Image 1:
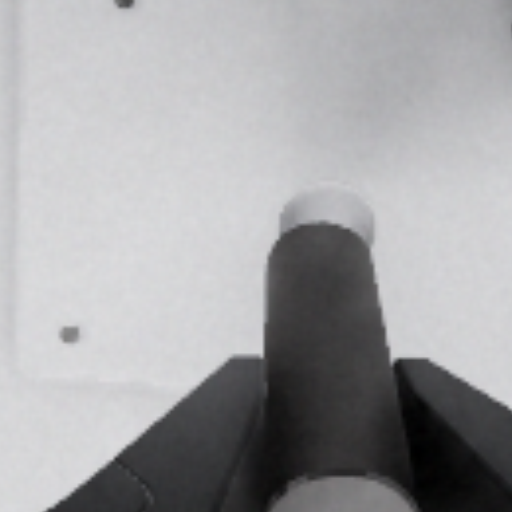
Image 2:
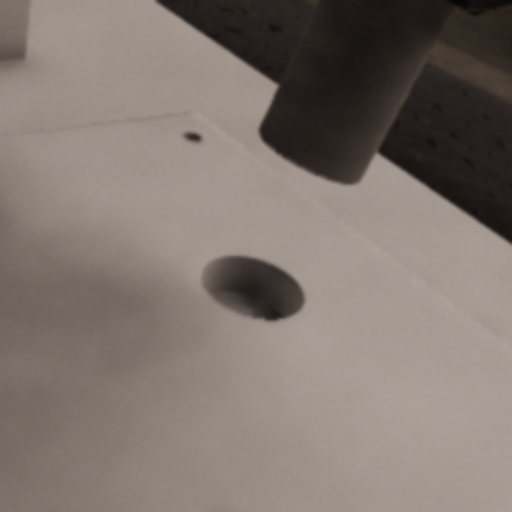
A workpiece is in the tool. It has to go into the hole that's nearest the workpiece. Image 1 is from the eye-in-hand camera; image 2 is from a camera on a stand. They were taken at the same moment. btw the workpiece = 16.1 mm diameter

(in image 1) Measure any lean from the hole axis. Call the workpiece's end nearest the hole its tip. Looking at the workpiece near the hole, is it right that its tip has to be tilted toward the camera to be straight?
No
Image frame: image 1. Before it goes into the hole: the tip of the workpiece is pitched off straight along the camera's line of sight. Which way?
Toward the lens
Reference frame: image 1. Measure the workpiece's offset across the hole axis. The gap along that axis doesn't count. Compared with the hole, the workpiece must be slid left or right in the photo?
Right
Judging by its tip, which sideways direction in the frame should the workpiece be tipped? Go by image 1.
Left
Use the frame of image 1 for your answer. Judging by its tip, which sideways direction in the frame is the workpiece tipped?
Right
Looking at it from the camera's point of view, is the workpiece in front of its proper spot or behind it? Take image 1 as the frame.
front
